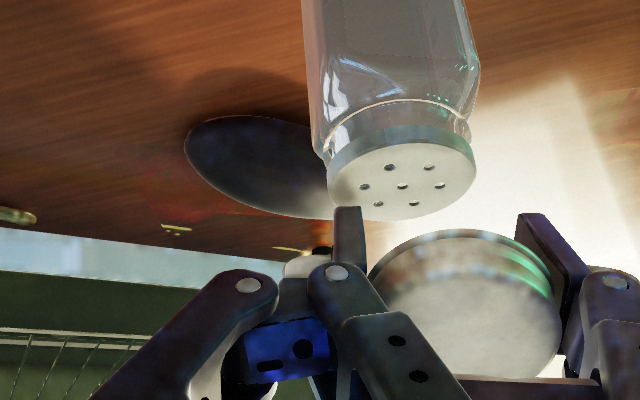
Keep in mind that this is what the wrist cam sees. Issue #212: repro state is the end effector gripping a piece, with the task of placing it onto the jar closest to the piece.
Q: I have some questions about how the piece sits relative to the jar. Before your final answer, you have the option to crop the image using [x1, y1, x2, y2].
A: [250, 10, 640, 400]
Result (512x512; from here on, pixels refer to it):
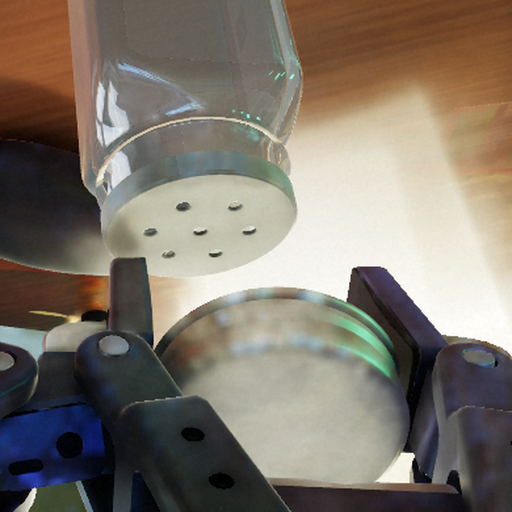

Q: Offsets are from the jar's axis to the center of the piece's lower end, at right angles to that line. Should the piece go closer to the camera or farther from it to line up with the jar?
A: Farther

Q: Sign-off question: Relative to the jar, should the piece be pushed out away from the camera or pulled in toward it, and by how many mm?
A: Out away from the camera, 2.7 mm

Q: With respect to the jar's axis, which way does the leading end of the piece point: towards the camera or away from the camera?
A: Away

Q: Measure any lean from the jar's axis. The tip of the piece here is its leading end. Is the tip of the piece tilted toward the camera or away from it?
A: away
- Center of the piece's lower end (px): (270, 385)
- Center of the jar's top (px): (199, 232)
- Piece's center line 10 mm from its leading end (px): (280, 429)
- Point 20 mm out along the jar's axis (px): (216, 320)
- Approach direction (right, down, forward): [-0.10, -0.87, 0.49]
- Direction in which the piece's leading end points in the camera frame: [0.02, -0.60, 0.80]
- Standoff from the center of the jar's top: 35.5 mm
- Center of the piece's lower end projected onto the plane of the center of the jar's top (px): (234, 219)
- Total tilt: 25°
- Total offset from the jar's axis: 7.9 mm
